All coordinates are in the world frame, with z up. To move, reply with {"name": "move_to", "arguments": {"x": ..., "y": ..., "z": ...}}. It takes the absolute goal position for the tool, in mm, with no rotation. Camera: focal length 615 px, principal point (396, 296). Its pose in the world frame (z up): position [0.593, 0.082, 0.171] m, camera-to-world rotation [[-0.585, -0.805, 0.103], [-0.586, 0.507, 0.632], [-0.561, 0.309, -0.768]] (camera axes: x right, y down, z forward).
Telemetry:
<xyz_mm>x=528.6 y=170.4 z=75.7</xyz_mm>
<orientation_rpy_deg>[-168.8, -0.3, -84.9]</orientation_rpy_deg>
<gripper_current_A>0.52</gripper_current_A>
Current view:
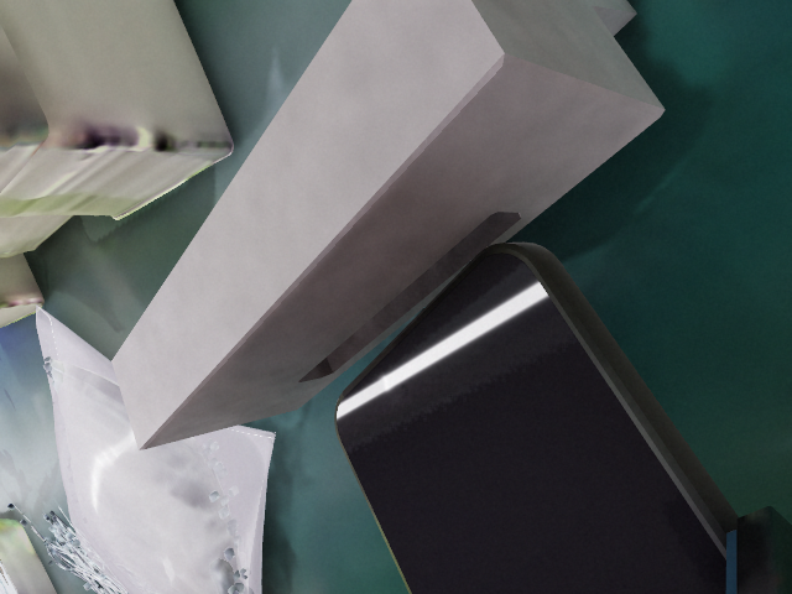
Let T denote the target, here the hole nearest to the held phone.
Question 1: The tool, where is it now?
x=528.6 y=170.4 z=75.7

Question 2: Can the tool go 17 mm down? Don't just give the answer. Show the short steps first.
Now at x=528.6 y=170.4 z=75.7
Move by x=0.0 y=0.0 z=-17.0
x: 528.6 + 0.0 = 528.6
y: 170.4 + 0.0 = 170.4
z: 75.7 - 17.0 = 58.7
=> {"name": "move_to", "arguments": {"x": 528.6, "y": 170.4, "z": 58.7}}
